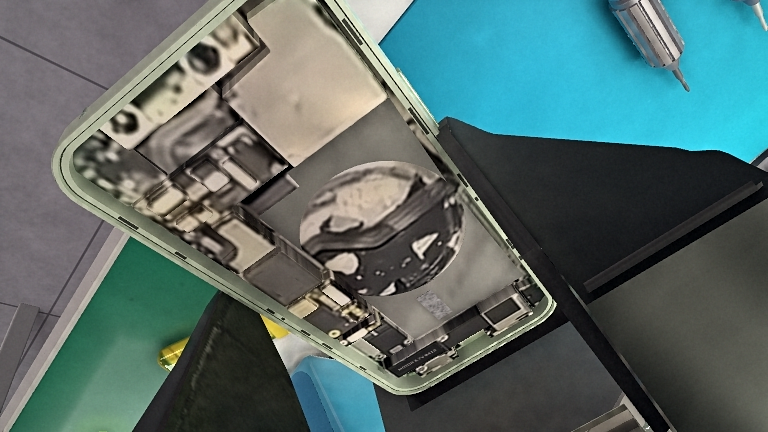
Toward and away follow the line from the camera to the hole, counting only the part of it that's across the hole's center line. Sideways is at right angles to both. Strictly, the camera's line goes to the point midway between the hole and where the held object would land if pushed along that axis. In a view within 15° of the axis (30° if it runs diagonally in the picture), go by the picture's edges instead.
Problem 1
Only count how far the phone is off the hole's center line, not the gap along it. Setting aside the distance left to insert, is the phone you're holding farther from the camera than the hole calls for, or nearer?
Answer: Nearer
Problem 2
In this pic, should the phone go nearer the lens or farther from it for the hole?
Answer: Farther
